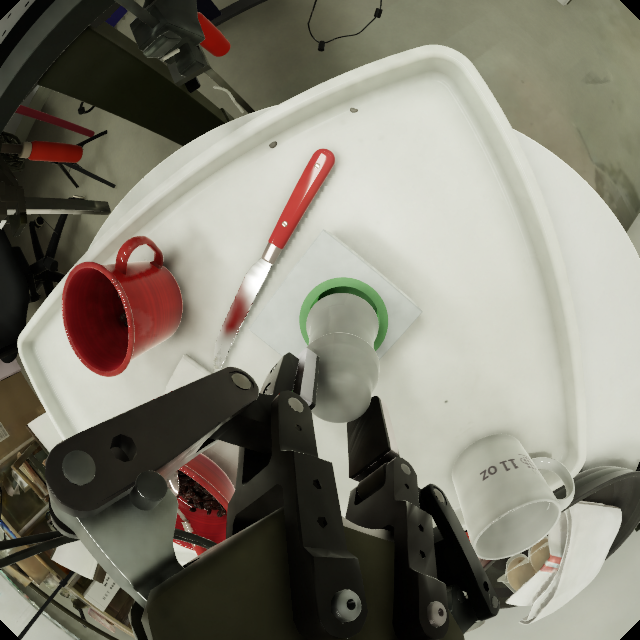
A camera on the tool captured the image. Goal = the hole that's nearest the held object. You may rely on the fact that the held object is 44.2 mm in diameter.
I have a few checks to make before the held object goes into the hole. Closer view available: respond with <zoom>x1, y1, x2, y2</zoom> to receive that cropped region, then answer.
<zoom>250, 210, 460, 420</zoom>
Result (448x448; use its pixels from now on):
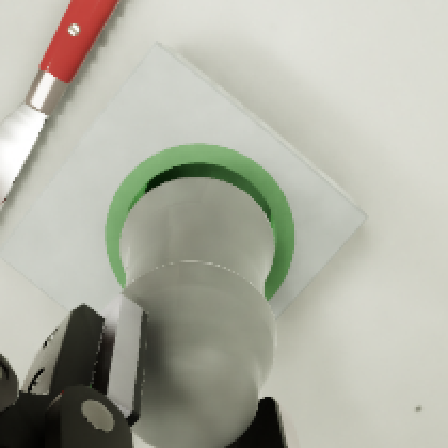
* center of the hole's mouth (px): (199, 239)
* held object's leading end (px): (197, 247)
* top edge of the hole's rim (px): (200, 162)
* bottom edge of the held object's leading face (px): (195, 311)
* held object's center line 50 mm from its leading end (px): (190, 350)
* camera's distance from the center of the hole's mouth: 19.8 cm
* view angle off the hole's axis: 15 degrees
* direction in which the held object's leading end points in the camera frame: [0.09, -0.44, 0.89]

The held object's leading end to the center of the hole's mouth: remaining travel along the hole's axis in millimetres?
Hard to tell when looking along the axis: probably 0 to 18 mm. A side view would help.
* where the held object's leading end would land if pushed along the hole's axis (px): (199, 237)

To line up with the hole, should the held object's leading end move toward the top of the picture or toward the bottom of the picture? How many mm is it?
down, 1 mm

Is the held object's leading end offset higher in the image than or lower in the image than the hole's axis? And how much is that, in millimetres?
higher, 1 mm

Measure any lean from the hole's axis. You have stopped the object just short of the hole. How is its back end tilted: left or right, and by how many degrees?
Right, 2°

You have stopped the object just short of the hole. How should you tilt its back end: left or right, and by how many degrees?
Left, 2°

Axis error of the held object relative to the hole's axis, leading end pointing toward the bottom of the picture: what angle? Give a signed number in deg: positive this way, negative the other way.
-12
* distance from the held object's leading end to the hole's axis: 1 mm
